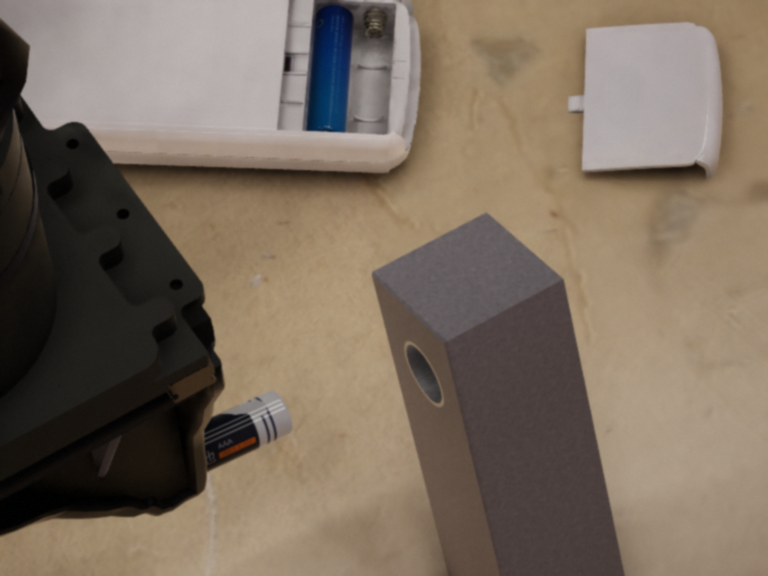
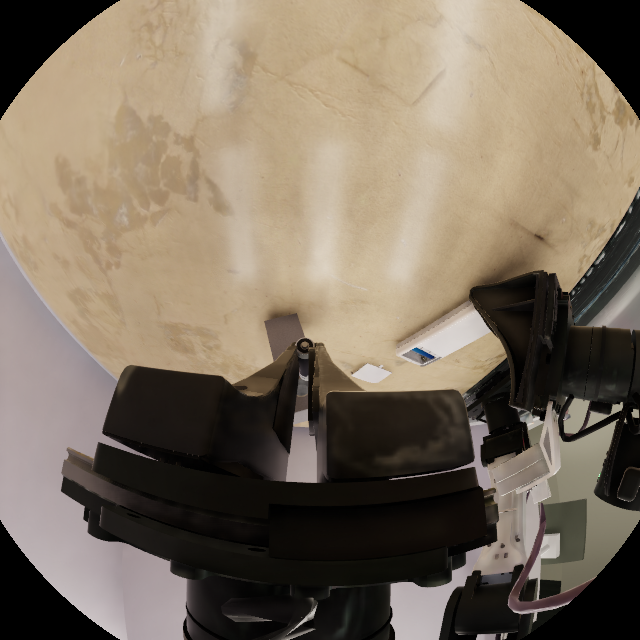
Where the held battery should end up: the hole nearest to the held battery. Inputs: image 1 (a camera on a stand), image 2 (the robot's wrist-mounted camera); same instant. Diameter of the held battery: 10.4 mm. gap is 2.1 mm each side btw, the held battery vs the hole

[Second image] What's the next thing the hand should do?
Swing the held battery's tail end 5 degrees farther from the camera, pivoting on its leading end. Move the held battery 6 mm left and 5 mm farther from the camera. Then push it straight in.
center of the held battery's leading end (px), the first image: (282, 411)
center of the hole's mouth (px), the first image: (423, 374)
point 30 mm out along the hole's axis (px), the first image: (307, 436)
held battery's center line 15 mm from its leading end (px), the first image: (222, 438)
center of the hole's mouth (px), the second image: (301, 387)
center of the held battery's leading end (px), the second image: (307, 374)
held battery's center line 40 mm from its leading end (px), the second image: (305, 347)
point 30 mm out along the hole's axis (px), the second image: (298, 370)
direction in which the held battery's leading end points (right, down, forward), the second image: [-0.01, 0.54, 0.84]
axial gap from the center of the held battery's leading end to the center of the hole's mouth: 32 mm
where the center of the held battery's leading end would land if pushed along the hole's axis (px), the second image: (308, 392)
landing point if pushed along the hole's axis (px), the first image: (408, 344)
